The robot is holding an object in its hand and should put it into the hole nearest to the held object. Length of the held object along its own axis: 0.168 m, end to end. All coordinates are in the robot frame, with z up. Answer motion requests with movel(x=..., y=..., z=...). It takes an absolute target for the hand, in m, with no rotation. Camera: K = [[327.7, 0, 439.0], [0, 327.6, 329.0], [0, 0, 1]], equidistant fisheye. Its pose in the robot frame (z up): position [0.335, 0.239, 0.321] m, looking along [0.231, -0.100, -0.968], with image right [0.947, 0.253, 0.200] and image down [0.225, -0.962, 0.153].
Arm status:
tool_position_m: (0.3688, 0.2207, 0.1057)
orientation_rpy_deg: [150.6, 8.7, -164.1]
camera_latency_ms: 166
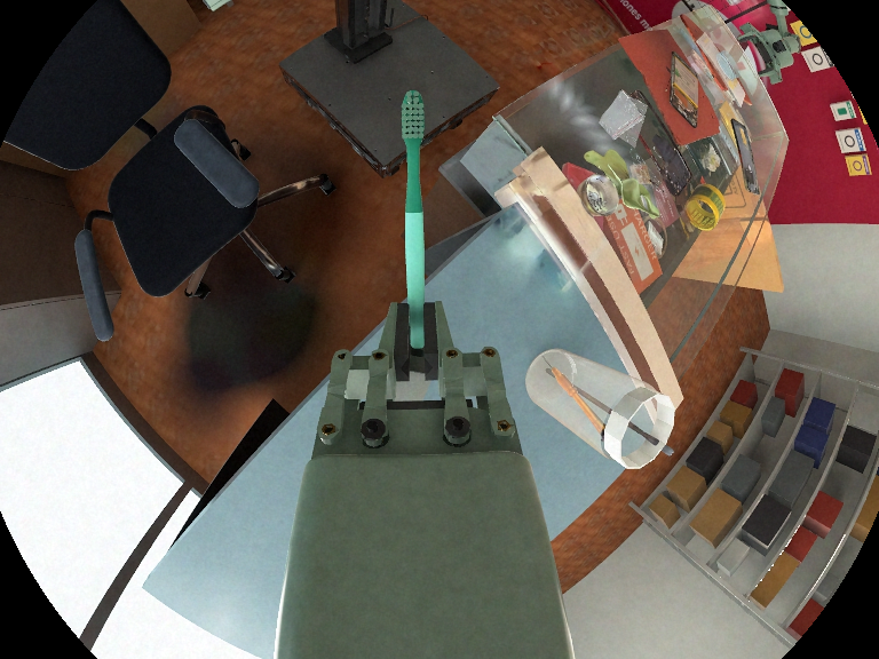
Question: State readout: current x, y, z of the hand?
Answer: (0.3688, 0.2207, 0.1057)
